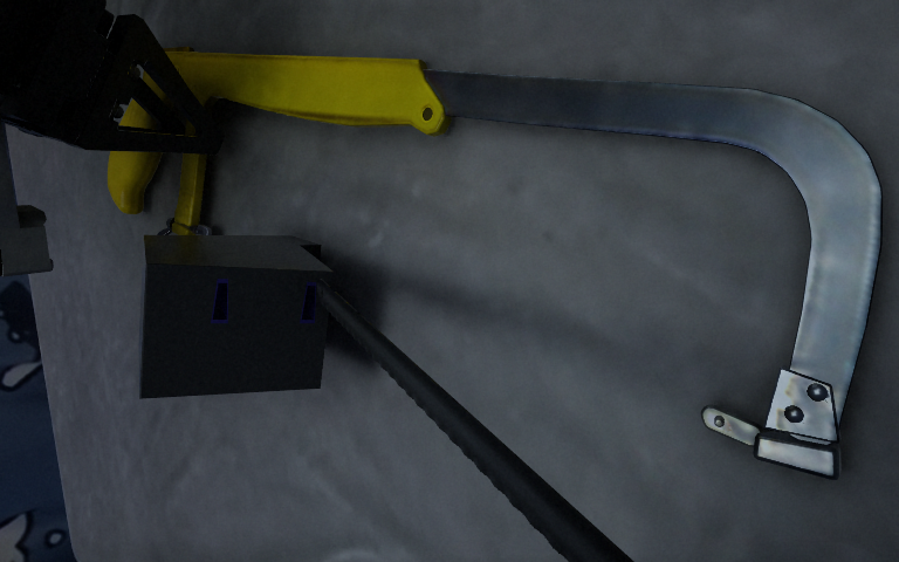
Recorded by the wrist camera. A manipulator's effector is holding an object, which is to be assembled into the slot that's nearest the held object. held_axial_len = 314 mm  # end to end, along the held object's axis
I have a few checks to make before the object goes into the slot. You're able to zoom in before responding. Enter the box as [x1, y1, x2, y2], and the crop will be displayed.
[250, 210, 380, 340]
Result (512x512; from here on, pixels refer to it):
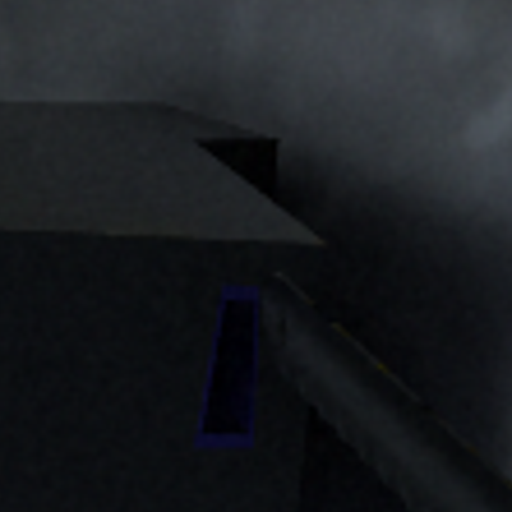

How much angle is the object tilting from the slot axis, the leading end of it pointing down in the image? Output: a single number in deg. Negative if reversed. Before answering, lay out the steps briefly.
Leading end at x=266, y=309
50 mm back along its center line: x=427, y=466
If it were straight, that would be at x=429, y=460
The difference has a component of 5.6 px down in the image
At about 11.23 px/mm, that's 5.6 / 11.23 = 0.5 mm
Its back end leans asin(0.5 / 50) = 1° that way, so its leading end points up in the image
Answer: -1

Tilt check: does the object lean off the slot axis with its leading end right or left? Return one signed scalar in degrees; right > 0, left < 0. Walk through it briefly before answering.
Leading end at x=266, y=309
50 mm back along its center line: x=427, y=466
If it were straight, that would be at x=429, y=460
The difference has a component of 2.5 px left
At about 11.57 px/mm, that's 2.5 / 11.57 = 0.2 mm
Its back end leans asin(0.2 / 50) = 0° that way
Answer: 0

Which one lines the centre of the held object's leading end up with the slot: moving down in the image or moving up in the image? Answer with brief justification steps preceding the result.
Leading end at x=266, y=309, slot at x=237, y=367
Gap along the axis ≈ 3.3 mm
Pushed straight in, it lands at x=258, y=301
Its miss has a component of 63.0 px up in the image
Scale that way ≈ 9.21 px/mm
Offset = 63.0 / 9.21 = 6.8 mm
Answer: Down
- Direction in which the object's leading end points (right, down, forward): [-0.46, -0.25, 0.85]
